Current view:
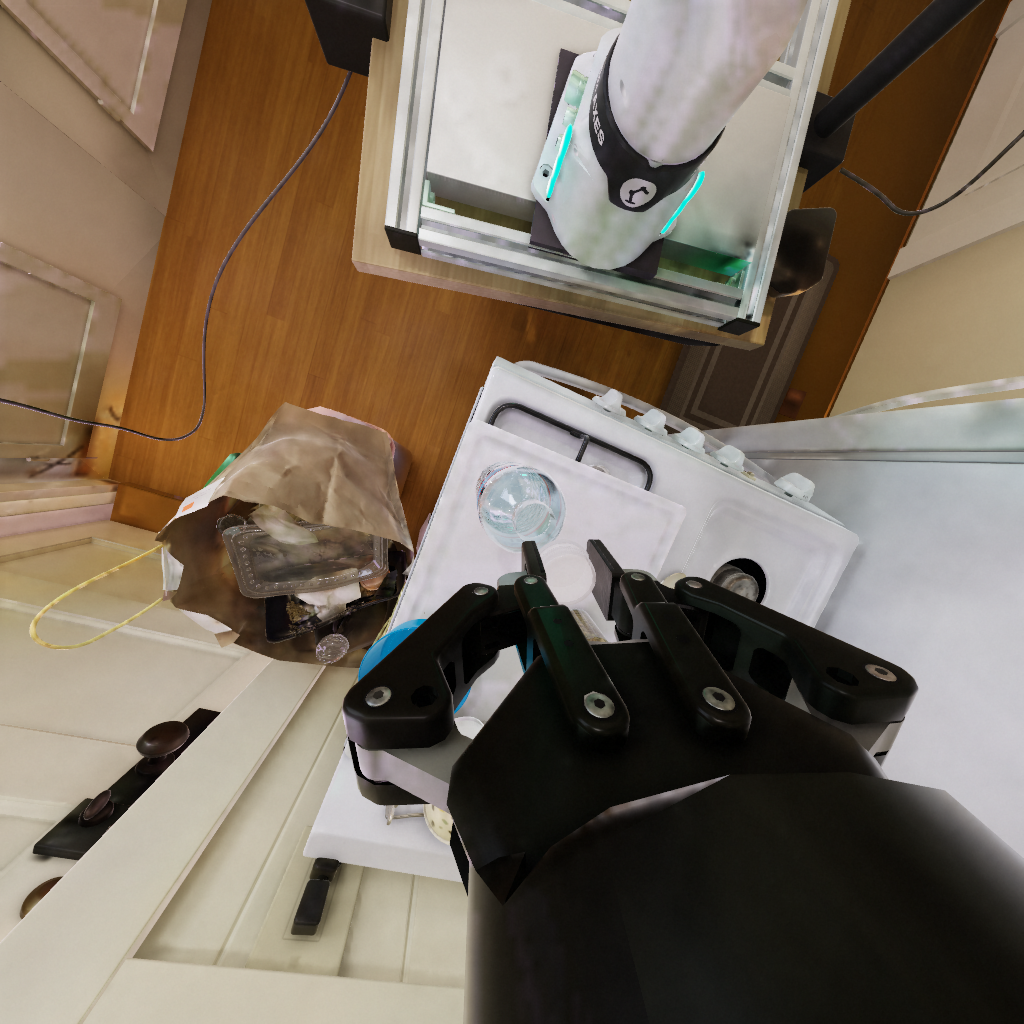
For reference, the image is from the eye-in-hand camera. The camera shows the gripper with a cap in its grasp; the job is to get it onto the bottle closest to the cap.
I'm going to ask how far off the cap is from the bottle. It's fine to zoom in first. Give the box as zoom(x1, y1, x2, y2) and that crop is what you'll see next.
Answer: zoom(470, 470, 620, 620)
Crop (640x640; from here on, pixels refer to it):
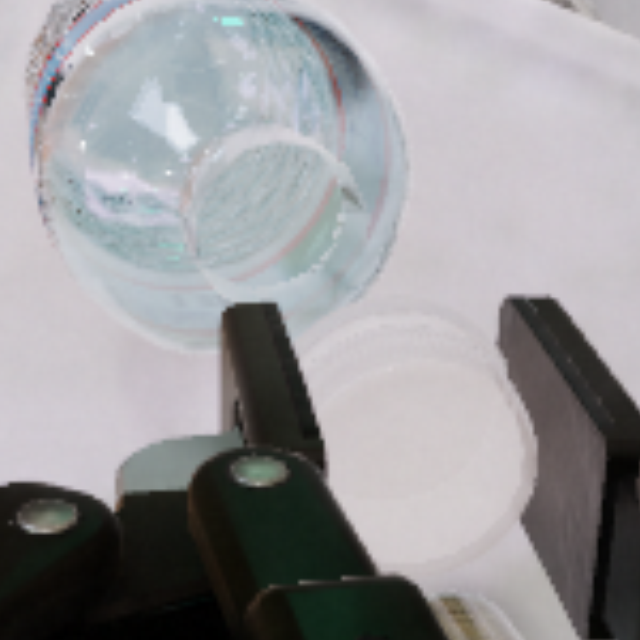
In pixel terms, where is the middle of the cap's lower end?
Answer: [389, 409]
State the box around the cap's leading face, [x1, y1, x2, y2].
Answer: [266, 295, 510, 517]
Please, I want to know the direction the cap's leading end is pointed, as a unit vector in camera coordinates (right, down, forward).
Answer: [-0.05, -0.32, 0.95]
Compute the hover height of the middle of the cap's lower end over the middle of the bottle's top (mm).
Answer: 36 mm
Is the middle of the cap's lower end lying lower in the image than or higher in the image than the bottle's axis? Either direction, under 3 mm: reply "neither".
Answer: Lower
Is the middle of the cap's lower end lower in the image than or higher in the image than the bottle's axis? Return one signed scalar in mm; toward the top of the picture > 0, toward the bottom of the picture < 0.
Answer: -14
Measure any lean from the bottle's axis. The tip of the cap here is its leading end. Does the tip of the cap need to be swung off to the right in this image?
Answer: No.
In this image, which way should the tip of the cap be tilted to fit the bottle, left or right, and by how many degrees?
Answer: Left, 5 degrees
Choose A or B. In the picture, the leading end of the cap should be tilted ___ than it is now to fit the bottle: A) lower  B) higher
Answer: A
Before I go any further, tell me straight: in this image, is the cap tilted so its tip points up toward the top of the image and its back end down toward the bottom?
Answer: Yes
